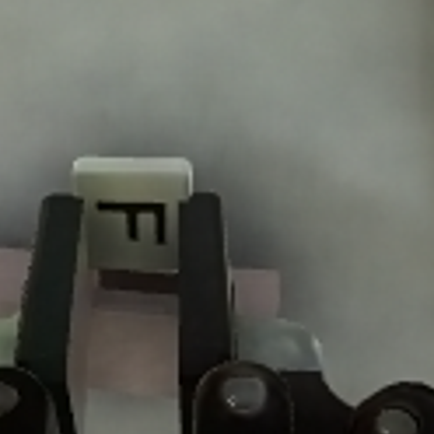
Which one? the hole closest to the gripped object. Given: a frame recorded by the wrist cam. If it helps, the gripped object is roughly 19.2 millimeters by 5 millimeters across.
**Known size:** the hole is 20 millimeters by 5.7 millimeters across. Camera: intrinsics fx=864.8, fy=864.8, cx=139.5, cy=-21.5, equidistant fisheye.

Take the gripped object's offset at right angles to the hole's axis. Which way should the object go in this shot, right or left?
It should go right.
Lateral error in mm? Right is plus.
-2.4 mm
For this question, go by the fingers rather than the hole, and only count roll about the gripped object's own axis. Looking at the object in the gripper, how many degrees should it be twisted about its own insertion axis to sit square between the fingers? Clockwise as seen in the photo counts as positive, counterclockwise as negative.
-5°
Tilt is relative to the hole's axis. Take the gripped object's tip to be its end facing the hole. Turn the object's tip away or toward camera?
away
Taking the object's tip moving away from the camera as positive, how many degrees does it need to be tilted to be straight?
8°
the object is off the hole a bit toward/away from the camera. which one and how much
toward, 5.9 mm
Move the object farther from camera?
Yes
